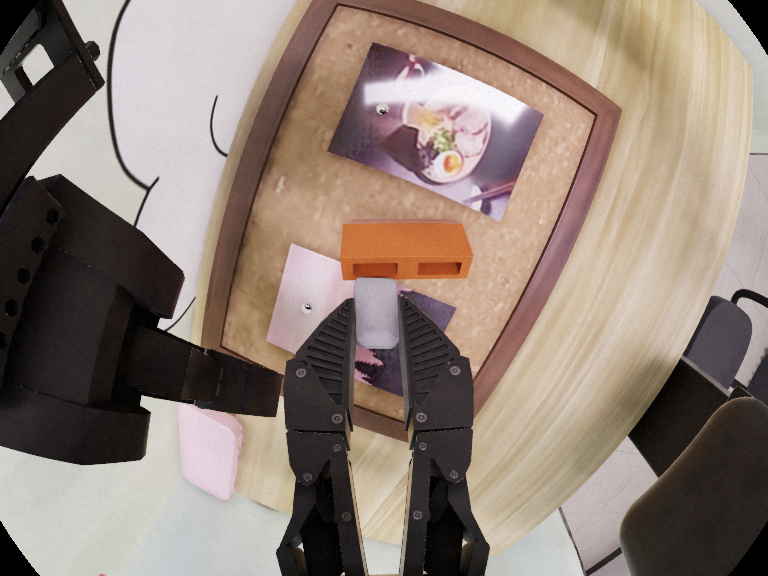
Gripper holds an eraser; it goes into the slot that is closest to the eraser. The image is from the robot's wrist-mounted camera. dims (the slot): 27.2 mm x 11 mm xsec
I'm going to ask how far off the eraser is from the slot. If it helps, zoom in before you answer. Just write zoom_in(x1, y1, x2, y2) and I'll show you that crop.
zoom_in(310, 250, 430, 370)
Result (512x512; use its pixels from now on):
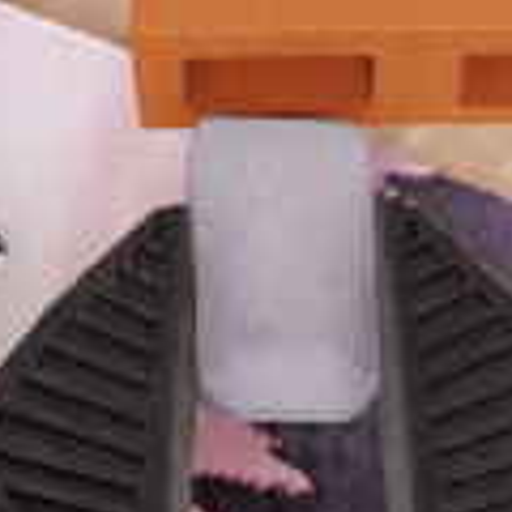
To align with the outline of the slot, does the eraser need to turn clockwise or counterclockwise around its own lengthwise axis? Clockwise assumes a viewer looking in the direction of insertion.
Counterclockwise
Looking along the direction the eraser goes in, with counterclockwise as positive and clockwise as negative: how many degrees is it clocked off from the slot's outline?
-8°
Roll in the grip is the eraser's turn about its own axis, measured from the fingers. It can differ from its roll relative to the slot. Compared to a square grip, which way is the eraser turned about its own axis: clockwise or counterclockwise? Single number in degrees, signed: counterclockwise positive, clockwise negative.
-8
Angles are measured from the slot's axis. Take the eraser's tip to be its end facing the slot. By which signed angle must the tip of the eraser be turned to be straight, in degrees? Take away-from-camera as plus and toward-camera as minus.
+8°
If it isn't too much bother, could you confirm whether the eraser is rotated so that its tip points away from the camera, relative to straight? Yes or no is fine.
No
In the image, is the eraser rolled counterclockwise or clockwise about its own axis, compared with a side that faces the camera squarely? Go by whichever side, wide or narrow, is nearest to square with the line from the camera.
Clockwise
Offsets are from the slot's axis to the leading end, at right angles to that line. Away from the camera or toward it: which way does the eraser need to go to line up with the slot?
toward
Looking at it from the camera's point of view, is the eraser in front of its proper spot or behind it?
behind
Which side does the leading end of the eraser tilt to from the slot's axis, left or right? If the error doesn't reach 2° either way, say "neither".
neither
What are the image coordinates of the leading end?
[276, 133]
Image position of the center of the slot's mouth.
[278, 83]
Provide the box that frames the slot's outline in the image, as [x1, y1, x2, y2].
[180, 54, 375, 112]
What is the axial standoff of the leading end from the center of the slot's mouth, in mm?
4 mm
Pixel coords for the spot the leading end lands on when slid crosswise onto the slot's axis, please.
[278, 104]
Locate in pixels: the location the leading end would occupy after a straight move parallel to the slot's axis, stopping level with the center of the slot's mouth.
[275, 113]
